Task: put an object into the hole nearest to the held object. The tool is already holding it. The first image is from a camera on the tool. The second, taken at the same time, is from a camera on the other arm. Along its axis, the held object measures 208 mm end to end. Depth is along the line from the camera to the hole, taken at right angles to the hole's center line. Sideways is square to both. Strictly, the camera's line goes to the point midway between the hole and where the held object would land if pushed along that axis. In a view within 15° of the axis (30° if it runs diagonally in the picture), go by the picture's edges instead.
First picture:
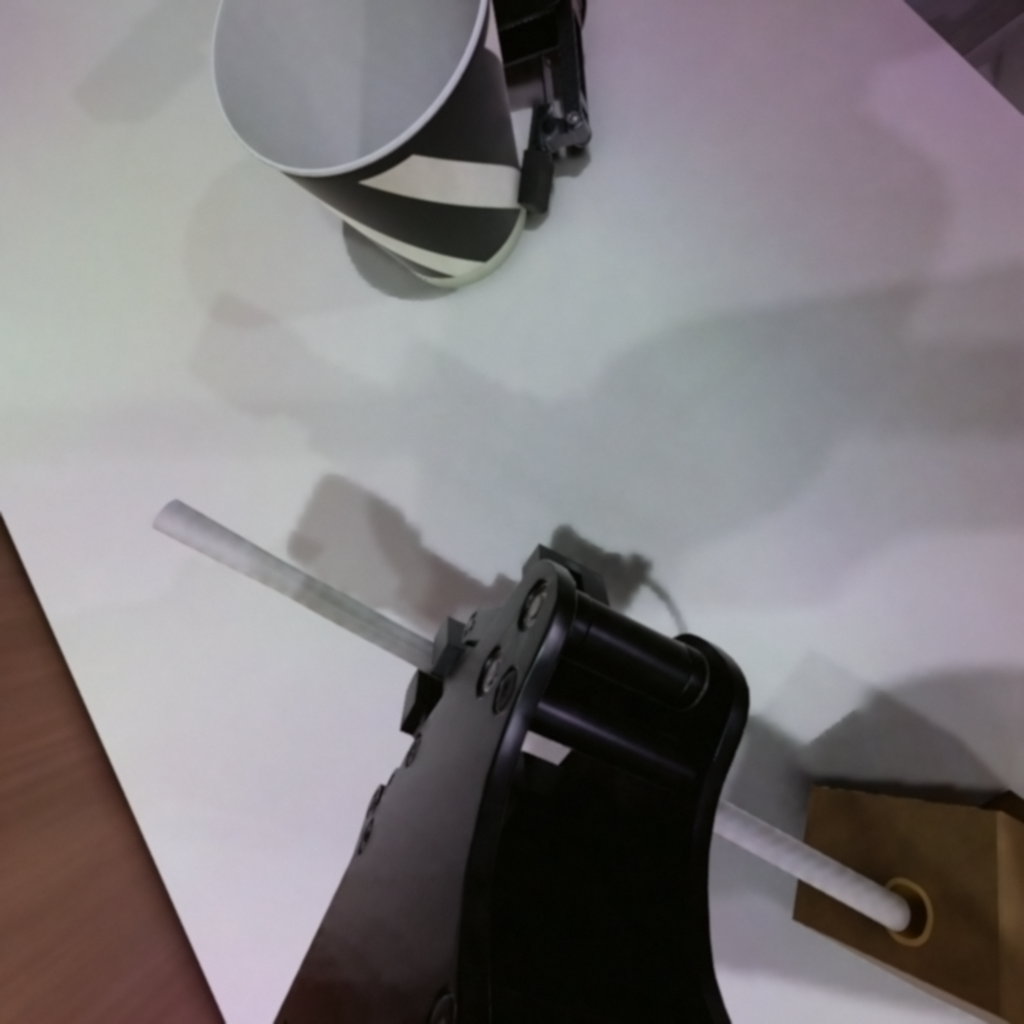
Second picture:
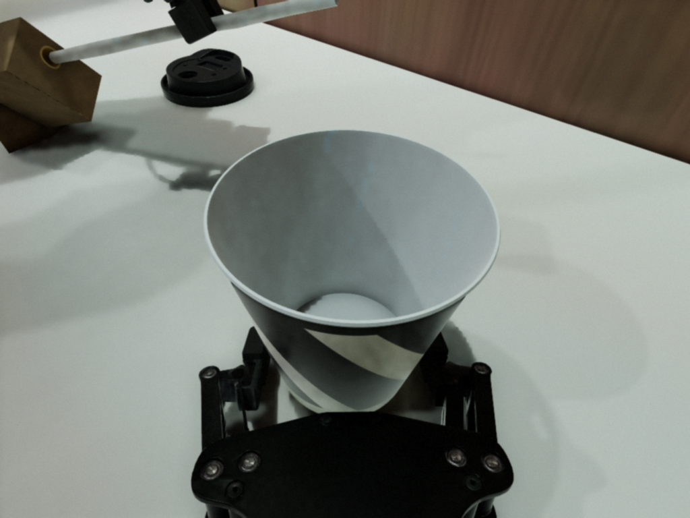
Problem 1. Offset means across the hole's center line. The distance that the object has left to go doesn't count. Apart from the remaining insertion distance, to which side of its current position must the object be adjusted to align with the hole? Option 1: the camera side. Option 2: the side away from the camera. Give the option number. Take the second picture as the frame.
1
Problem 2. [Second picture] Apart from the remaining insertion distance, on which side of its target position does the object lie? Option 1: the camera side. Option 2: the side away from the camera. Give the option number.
2
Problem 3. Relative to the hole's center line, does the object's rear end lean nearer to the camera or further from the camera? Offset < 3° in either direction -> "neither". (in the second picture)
neither
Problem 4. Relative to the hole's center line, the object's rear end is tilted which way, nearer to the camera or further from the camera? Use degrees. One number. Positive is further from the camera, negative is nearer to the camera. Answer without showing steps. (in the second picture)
0
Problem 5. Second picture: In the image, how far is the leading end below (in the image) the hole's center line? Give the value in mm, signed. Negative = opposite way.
+0.6
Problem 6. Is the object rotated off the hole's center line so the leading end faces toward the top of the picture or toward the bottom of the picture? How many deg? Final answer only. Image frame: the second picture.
0°
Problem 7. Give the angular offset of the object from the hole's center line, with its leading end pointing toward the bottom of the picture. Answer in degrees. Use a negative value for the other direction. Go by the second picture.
0
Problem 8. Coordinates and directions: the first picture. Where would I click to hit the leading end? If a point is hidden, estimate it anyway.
(896, 912)
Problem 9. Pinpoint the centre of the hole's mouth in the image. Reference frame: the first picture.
(905, 910)
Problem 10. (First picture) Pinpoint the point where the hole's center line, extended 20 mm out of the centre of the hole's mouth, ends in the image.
(835, 872)
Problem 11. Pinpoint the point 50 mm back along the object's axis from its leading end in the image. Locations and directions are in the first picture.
(722, 818)
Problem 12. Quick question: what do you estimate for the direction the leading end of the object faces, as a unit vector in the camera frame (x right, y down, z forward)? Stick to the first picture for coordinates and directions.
[0.88, 0.48, 0.01]
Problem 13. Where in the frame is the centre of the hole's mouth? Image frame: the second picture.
(51, 57)
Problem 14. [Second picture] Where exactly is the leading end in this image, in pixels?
(54, 57)
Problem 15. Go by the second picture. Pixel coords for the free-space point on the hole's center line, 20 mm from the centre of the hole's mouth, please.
(71, 52)
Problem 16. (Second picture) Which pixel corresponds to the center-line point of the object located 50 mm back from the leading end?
(108, 46)
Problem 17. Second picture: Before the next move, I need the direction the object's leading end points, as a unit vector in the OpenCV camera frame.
[-0.95, -0.02, 0.31]
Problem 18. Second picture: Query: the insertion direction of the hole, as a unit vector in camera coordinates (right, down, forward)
[-0.95, -0.02, 0.32]
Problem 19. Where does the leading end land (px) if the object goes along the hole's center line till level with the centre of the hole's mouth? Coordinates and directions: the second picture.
(54, 57)
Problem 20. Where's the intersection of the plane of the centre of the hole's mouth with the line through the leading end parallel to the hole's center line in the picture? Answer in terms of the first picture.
(897, 913)
